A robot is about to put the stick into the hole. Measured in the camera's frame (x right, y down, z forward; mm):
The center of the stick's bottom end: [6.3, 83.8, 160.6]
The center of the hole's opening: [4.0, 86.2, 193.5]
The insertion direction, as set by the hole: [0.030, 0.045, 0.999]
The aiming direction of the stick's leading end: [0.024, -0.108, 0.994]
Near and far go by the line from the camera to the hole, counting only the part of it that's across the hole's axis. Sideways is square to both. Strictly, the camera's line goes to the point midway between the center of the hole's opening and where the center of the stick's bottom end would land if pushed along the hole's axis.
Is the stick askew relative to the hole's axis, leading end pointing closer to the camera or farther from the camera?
closer
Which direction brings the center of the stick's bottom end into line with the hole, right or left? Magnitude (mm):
left, 3.3 mm
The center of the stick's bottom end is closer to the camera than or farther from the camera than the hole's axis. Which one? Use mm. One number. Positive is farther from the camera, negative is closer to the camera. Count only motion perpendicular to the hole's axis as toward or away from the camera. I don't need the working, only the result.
-0.9
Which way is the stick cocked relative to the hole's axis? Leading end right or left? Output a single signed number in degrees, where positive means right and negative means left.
0
